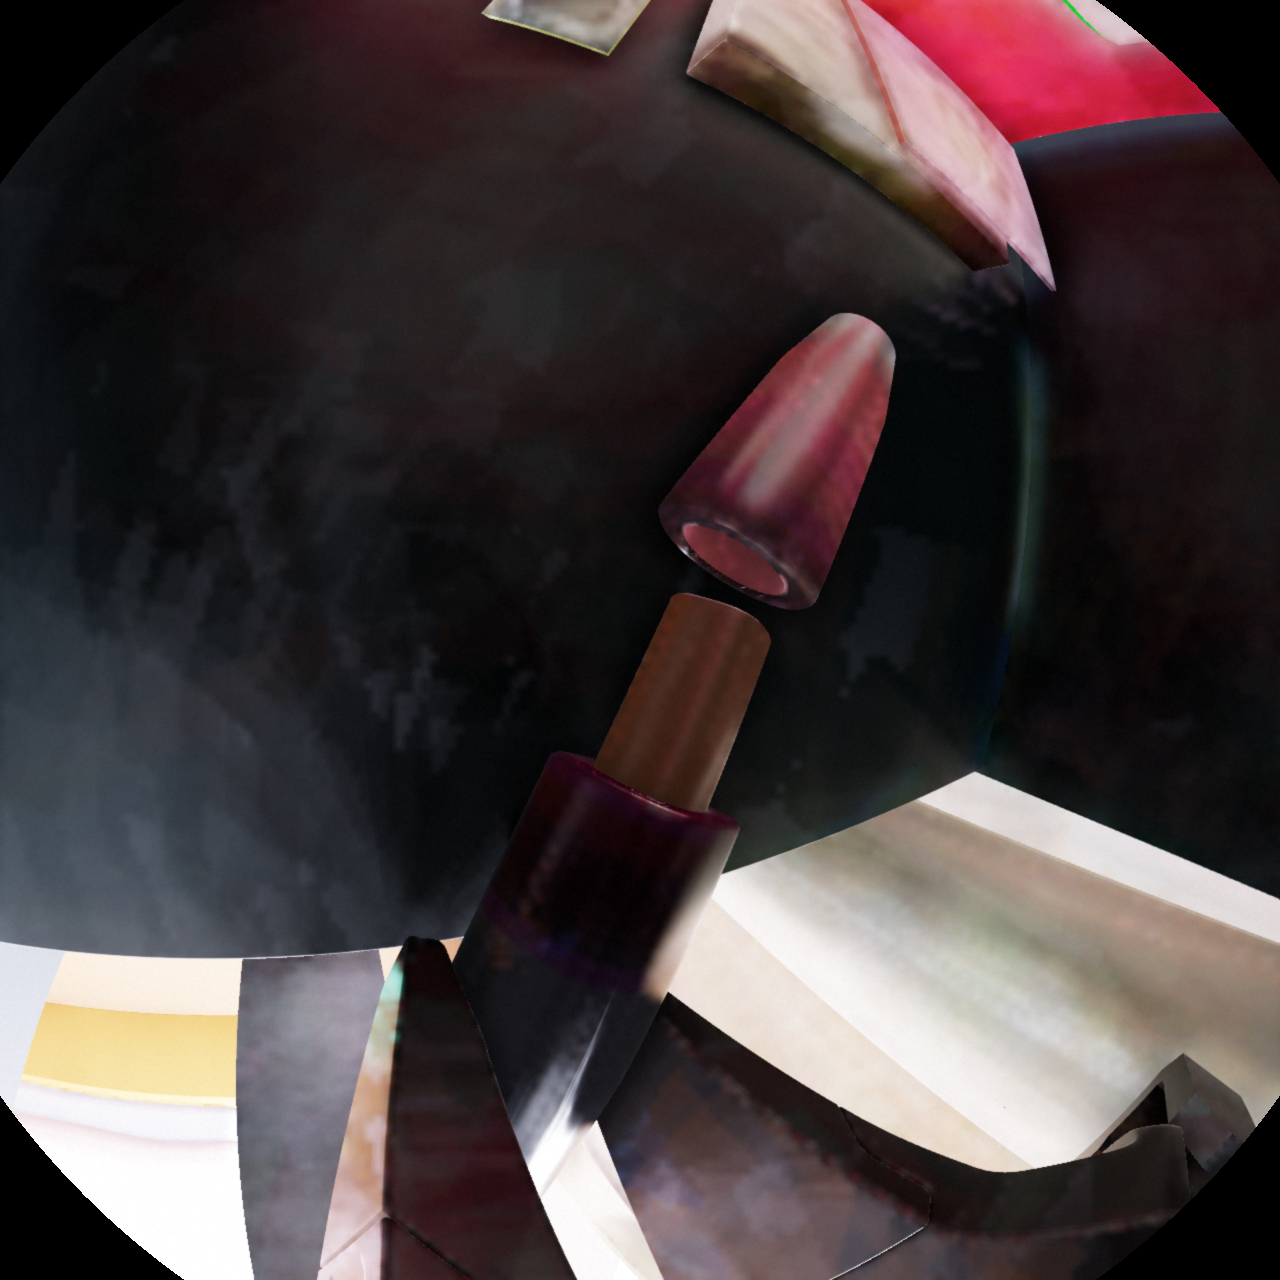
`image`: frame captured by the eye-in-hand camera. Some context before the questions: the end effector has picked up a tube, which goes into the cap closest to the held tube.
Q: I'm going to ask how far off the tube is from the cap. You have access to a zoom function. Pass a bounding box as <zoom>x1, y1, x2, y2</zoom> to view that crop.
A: <zoom>420, 400, 990, 970</zoom>
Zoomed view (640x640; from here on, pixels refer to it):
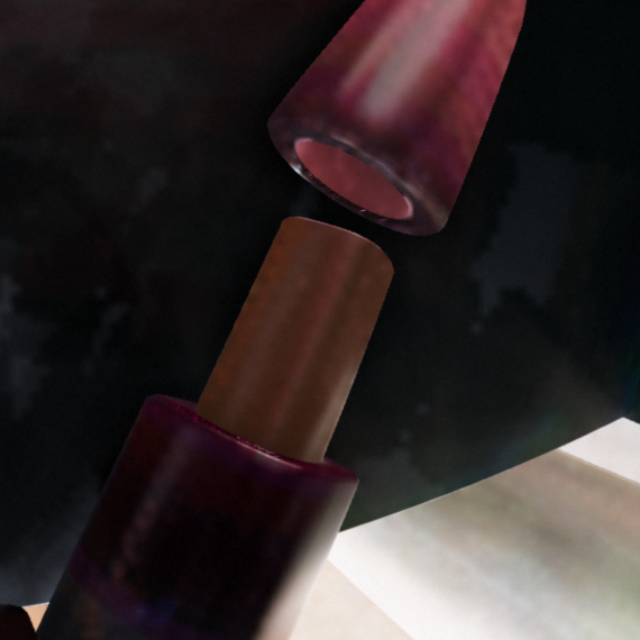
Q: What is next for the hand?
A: Swing the tube's back end 8.6° to the left, pivoting on its leading end. Shift the tube 2 mm to the left and 1 mm nearer to the camera. Then push it straight in.
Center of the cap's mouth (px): (352, 181)
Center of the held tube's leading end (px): (341, 242)
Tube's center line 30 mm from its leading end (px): (212, 542)
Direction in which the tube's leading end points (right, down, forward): [0.39, -0.91, 0.13]
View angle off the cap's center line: 72.3°
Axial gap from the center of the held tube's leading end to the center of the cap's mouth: 5 mm
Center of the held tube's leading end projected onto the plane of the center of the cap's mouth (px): (368, 196)
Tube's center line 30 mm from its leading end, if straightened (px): (169, 517)
